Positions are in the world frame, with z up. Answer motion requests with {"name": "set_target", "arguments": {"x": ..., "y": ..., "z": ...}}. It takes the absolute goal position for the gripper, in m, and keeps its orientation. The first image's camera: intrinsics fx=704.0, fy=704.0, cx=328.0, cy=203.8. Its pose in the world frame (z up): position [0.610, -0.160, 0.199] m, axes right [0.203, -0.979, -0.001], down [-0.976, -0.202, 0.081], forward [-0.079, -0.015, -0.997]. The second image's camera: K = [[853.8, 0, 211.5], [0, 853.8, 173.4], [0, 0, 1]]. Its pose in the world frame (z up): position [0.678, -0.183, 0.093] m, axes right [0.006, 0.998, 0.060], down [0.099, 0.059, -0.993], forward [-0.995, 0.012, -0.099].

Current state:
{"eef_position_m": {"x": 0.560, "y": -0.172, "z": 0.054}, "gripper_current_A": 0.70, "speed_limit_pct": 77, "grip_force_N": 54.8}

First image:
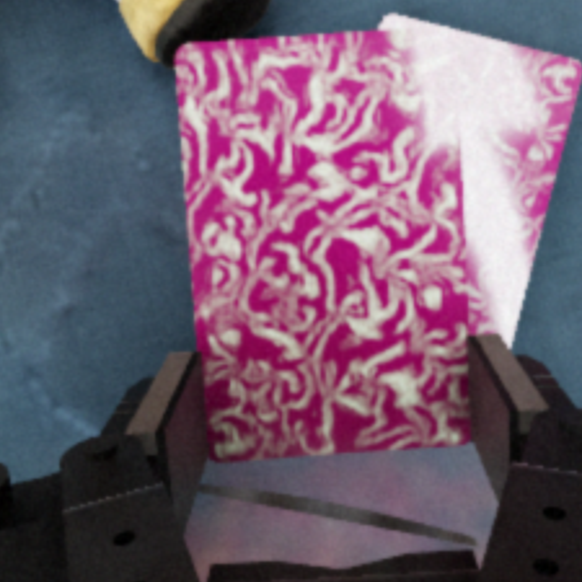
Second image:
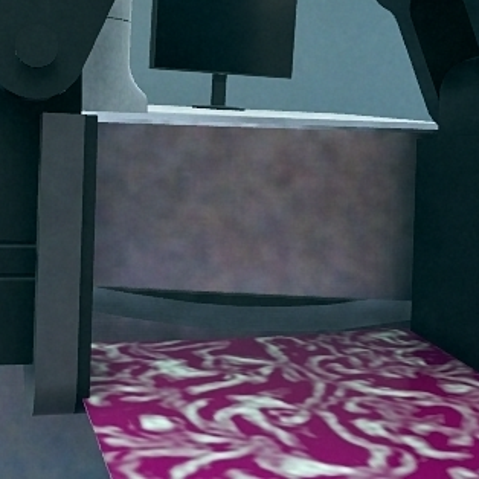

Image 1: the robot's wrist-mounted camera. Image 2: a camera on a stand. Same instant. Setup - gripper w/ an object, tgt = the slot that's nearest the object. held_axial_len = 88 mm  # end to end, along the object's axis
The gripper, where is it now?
{"x": 0.560, "y": -0.172, "z": 0.054}

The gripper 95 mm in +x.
{"name": "set_target", "arguments": {"x": 0.655, "y": -0.172, "z": 0.054}}

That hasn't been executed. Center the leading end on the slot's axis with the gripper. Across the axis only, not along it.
{"name": "set_target", "arguments": {"x": 0.560, "y": -0.172, "z": 0.055}}
